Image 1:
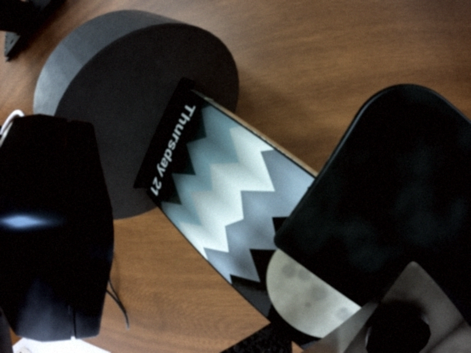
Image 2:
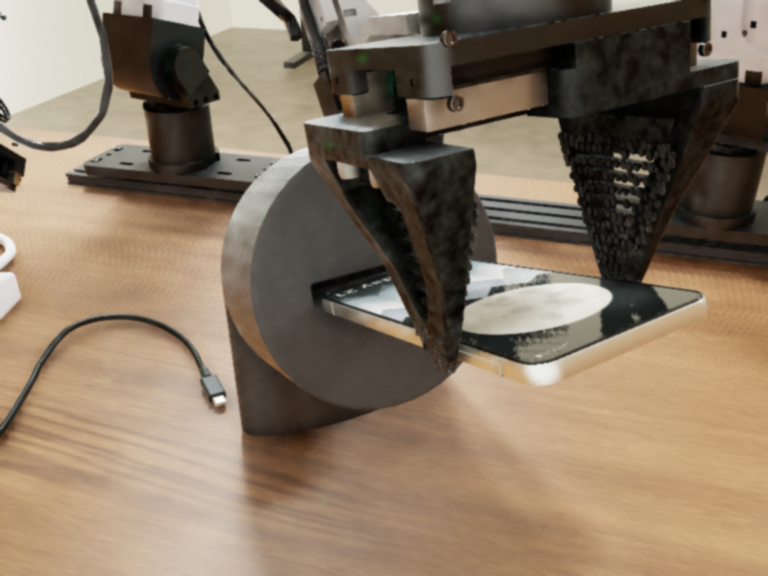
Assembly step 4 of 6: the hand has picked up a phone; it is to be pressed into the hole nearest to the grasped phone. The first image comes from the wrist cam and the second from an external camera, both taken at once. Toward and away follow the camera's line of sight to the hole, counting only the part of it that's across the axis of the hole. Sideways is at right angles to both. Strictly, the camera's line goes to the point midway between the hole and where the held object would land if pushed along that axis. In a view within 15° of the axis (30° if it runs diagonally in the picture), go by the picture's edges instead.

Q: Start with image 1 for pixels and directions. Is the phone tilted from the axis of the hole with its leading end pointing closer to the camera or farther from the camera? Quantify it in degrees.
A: 1 deg farther
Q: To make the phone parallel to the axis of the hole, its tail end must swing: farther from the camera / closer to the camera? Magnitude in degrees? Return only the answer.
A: 1 deg farther
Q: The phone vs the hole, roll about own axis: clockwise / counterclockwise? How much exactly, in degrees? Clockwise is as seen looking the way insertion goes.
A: 2 deg counterclockwise
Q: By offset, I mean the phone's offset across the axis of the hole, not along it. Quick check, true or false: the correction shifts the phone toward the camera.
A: True
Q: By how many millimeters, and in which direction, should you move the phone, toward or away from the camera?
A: 2 mm toward the camera
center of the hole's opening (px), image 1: (160, 137)
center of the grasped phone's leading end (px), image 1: (163, 140)
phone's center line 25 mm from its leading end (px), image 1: (188, 164)
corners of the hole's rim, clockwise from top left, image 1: (182, 76), (196, 82), (146, 187), (132, 188)
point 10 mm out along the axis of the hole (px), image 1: (170, 146)
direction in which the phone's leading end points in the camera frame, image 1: [-0.70, -0.59, 0.40]
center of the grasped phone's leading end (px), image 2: (384, 281)
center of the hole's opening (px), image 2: (383, 276)
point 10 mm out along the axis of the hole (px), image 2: (393, 279)
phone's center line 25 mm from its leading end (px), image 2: (408, 287)
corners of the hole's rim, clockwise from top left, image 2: (309, 284), (448, 247), (451, 270), (314, 308)
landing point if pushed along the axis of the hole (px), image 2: (382, 281)
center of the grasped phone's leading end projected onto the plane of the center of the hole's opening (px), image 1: (162, 139)
